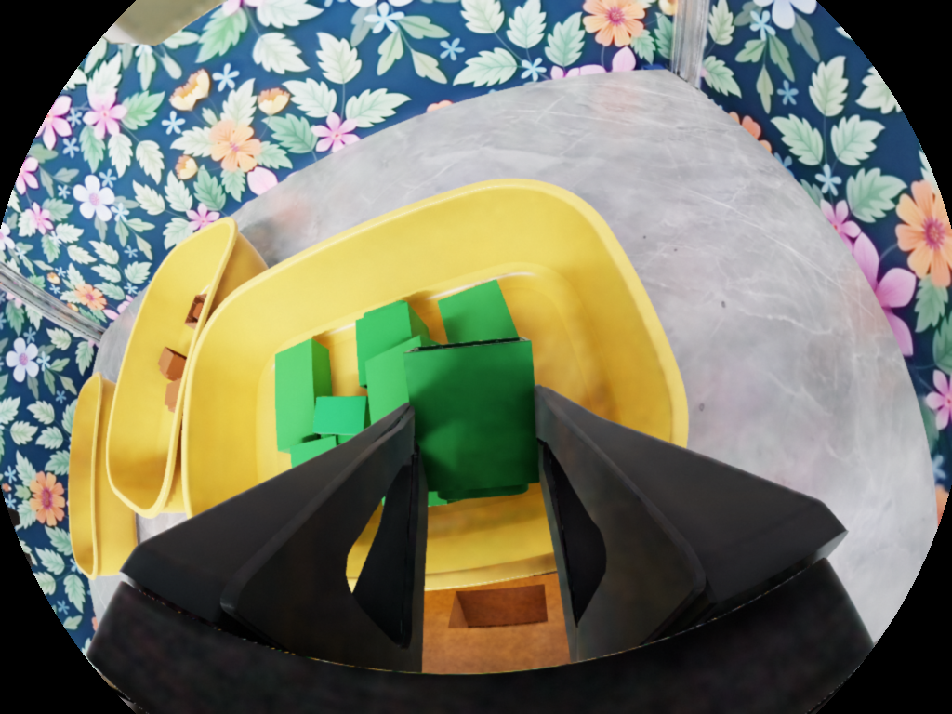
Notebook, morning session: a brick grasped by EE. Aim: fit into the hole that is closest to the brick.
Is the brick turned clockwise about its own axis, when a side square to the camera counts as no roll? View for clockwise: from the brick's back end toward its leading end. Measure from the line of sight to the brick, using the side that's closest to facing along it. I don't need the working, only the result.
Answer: Yes

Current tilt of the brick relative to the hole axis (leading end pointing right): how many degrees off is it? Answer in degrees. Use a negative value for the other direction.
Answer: -5

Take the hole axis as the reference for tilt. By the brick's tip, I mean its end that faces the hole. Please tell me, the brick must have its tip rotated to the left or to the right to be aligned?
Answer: To the right.

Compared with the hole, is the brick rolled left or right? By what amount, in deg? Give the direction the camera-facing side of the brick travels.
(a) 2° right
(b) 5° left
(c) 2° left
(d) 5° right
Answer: d

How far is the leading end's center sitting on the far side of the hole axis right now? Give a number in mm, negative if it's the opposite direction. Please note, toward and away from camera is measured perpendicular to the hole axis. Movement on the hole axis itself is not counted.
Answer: -3.2

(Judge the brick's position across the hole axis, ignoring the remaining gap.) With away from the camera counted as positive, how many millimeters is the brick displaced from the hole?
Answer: -3.2 mm

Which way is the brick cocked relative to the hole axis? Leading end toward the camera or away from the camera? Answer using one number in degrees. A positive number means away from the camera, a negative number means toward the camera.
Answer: 0

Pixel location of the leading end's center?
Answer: [482, 489]

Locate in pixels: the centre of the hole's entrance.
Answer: [498, 606]

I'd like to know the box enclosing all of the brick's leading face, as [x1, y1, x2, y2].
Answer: [437, 478, 528, 500]

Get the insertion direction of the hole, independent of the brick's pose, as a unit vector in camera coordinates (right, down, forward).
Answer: [0.19, 0.97, 0.13]

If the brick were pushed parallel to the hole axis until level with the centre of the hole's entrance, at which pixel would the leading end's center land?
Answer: [509, 610]
